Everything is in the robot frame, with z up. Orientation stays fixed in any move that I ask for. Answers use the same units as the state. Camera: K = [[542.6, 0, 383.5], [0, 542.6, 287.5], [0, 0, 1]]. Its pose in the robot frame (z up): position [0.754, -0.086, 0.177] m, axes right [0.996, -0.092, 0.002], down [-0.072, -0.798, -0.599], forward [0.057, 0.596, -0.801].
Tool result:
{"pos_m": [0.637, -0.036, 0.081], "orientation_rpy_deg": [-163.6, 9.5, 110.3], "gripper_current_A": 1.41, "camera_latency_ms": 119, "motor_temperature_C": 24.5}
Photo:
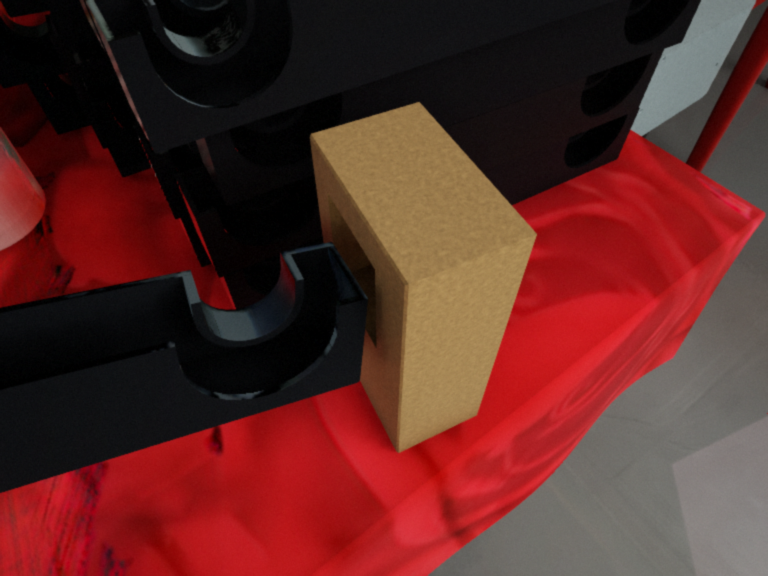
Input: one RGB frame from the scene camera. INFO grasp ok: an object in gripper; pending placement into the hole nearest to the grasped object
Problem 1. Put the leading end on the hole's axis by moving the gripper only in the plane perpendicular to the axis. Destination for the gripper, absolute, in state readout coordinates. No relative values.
[0.633, -0.027, 0.082]
